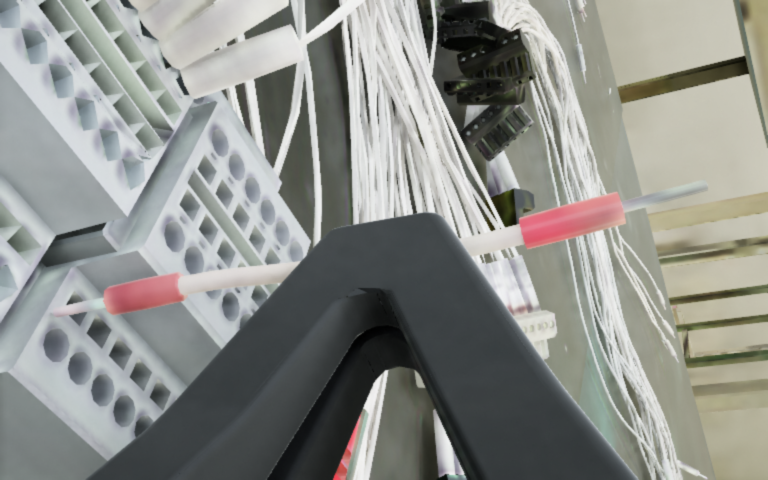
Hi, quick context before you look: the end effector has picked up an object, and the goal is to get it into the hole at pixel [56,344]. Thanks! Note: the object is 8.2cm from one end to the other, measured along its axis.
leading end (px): (55, 312)
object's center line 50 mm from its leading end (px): (424, 238)
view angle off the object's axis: 57 degrees
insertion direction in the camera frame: [-0.90, 0.18, 0.40]
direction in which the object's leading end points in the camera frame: [-0.96, 0.19, 0.21]
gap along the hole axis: 1 mm
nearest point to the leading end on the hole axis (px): (61, 343)
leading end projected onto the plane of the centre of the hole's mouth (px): (49, 313)
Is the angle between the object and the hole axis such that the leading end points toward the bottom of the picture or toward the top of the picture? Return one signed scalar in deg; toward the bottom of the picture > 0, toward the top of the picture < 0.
0
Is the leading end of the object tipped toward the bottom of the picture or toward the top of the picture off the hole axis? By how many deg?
0 degrees
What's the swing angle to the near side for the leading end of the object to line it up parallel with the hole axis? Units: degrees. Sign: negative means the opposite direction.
-11
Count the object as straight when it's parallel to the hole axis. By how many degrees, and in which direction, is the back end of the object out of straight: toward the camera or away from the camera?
11°, away from the camera
